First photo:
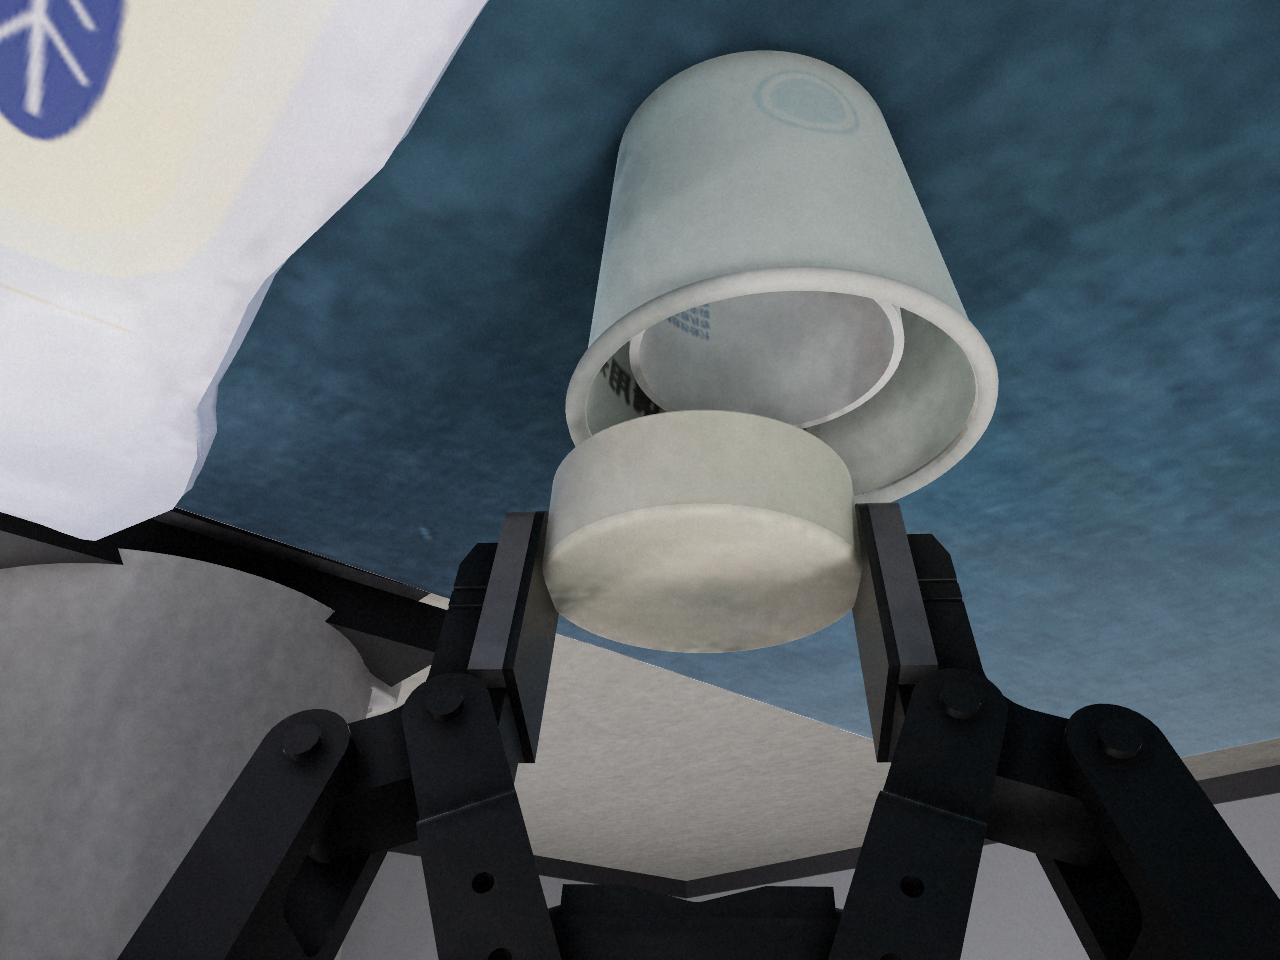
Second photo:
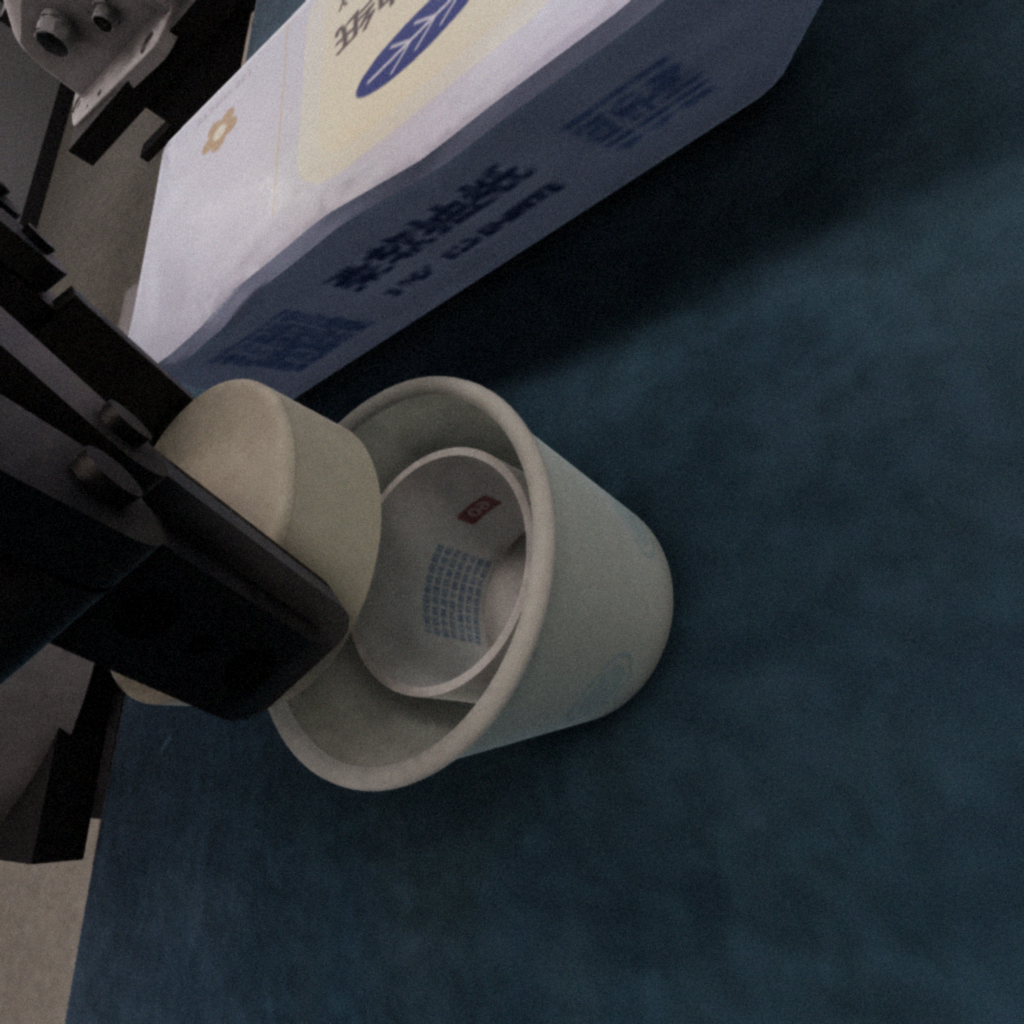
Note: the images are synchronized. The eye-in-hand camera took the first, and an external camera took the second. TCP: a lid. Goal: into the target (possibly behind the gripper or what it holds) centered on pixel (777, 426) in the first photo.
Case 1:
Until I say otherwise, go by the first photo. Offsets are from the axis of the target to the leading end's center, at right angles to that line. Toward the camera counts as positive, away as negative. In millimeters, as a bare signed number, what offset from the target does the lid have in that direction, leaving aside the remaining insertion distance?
-9.5

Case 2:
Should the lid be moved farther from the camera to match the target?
No

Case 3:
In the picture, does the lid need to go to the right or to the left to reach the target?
It needs to go to the right.

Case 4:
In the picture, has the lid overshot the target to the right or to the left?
It has overshot to the left.

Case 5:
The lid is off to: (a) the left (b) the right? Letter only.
a
